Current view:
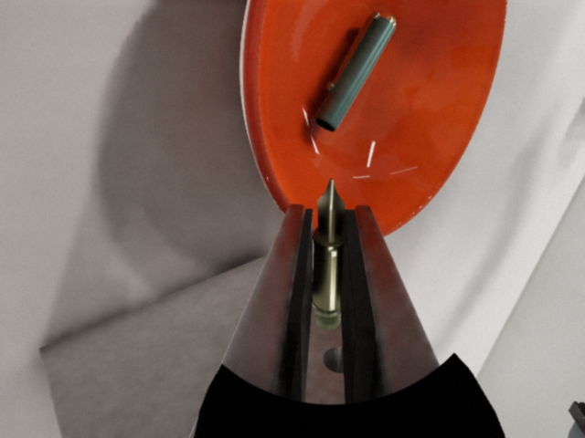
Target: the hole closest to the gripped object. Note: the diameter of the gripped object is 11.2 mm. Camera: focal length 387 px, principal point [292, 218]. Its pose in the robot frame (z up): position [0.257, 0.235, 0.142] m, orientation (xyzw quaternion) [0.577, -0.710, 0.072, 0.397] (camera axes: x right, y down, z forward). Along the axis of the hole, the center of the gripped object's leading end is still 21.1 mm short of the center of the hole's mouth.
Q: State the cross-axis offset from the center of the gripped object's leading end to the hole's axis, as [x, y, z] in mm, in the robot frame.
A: [-0.1, -5.5, 1.8]

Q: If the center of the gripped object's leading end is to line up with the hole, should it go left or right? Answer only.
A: right

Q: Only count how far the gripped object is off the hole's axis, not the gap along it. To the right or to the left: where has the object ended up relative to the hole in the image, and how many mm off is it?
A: To the left, 5 mm

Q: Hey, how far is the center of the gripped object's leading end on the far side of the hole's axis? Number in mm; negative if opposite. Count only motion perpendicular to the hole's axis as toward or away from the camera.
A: -3

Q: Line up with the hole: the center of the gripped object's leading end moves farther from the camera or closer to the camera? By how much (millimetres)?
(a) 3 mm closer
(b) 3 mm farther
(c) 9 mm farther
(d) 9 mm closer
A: b

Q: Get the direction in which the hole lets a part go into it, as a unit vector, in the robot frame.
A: [-1.00, 0.02, 0.00]

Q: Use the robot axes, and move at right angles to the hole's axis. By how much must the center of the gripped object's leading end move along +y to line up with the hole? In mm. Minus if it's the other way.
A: -5

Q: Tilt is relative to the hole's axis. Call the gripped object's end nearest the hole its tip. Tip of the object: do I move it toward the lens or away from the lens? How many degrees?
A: Toward the lens, 17°

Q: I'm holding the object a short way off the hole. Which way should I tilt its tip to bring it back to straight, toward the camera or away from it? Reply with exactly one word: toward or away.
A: toward

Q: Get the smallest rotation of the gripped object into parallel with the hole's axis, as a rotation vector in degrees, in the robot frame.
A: [0, 11, -13]
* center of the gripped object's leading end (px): [327, 319]
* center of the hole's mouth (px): [339, 359]
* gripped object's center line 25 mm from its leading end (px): [329, 273]
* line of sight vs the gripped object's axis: 31°
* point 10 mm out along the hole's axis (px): [341, 339]
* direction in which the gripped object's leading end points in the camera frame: [0.05, 0.71, 0.70]
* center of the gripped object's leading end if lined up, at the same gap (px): [343, 314]
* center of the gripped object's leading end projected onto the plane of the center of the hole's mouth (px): [325, 364]
